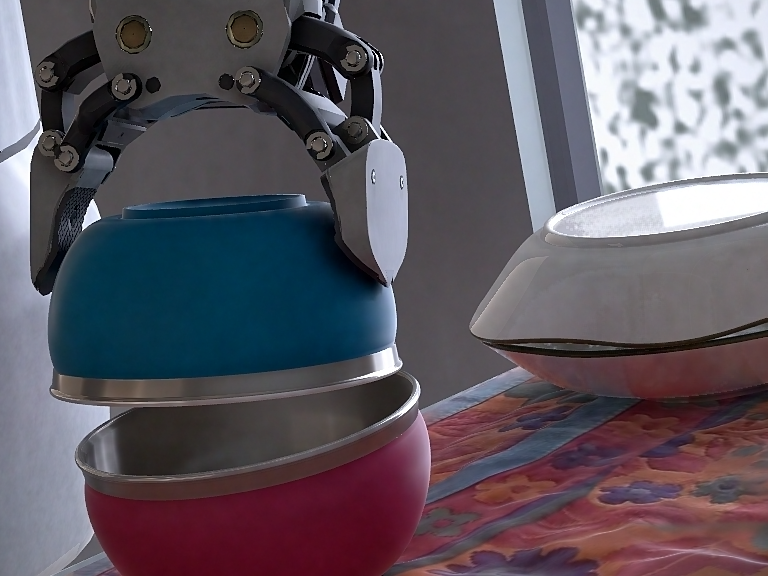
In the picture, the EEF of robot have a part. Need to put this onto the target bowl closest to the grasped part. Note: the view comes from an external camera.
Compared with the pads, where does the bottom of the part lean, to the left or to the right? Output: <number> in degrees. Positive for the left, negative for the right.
-2
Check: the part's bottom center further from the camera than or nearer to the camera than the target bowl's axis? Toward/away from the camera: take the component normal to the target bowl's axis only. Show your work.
Bottom at (227,378), target bowl at (247,415)
Gap along the axis ≈ 13.8 mm
Pushed straight on, it lands at (234,416)
Its miss has a component of 1.9 px further from the camera
Scale that way ≈ 0.75 px/mm
Offset = 1.9 / 0.75 = 2.5 mm
Answer: Further
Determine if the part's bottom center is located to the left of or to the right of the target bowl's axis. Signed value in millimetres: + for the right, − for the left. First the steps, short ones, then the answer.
Bottom at (227,378), target bowl at (247,415)
Gap along the axis ≈ 13.8 mm
Pushed straight on, it lands at (234,416)
Its miss has a component of 12.1 px to the left
Scale that way ≈ 2.88 px/mm
Offset = 12.1 / 2.88 = 4.2 mm
Answer: -4.2
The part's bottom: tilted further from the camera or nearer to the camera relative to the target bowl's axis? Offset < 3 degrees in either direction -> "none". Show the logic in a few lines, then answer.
If it were straight, the part would be seen about 76° from end-on
It's seen about 83° from end-on
Its top leans 83 - 76 = 7° further from the camera, so its bottom points nearer to the camera
Answer: Nearer
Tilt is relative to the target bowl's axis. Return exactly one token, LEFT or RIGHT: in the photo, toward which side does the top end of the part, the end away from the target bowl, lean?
RIGHT
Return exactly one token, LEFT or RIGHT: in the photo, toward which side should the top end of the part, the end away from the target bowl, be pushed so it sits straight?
LEFT
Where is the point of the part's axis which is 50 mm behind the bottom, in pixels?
(216,235)
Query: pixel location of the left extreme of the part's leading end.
(49,393)
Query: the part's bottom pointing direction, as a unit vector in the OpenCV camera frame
[0.07, 0.99, 0.09]
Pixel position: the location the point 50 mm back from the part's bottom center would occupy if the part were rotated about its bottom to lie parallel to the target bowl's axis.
(198,239)
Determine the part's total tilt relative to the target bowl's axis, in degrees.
10 degrees
